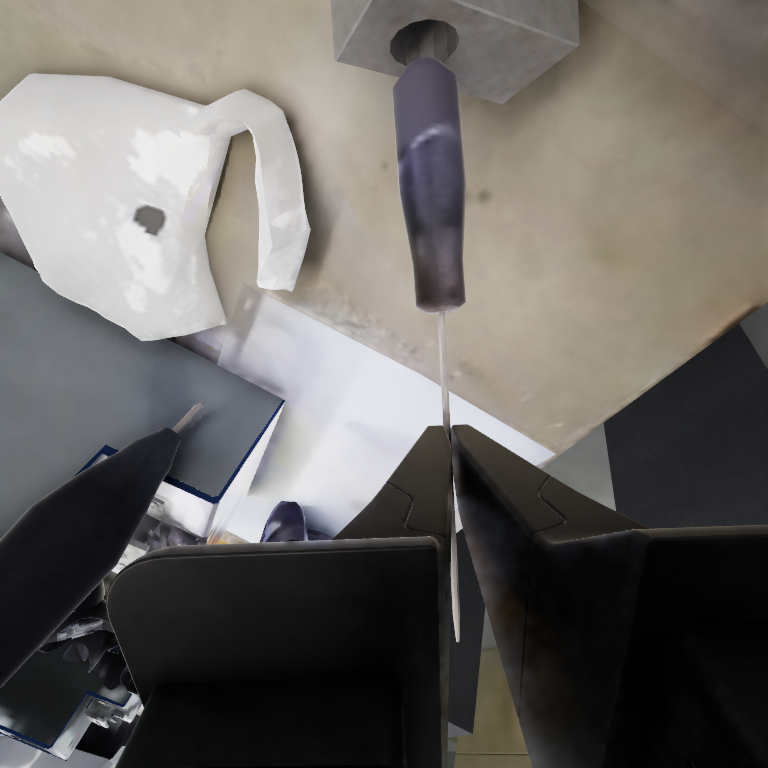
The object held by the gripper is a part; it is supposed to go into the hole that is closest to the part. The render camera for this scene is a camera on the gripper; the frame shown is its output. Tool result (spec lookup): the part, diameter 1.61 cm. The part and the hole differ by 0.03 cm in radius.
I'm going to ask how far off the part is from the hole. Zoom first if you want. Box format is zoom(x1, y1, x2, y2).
zoom(260, 0, 600, 340)
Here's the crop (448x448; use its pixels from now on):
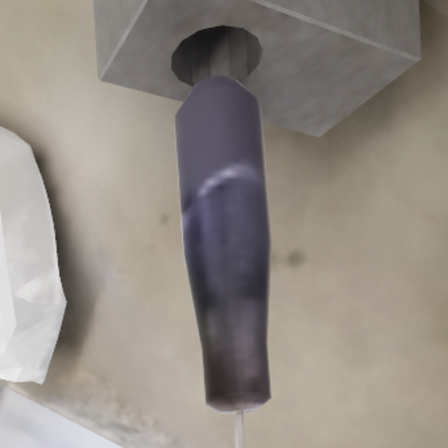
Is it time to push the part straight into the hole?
Not yet. Swing the part's back end 3.5° farther from the camera, pivoting on its leading end. Then slide it straight in.
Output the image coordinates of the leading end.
(215, 94)
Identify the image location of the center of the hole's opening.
(216, 59)
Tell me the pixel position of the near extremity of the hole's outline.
(214, 25)
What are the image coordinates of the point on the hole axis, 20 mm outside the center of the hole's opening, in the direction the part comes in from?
(222, 172)
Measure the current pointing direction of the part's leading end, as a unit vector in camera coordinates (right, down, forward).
[-0.07, -1.00, 0.01]
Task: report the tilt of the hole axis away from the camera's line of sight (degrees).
56.9°
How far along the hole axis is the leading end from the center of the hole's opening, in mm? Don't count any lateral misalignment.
6.2 mm
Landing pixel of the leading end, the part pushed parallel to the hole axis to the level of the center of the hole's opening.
(213, 58)
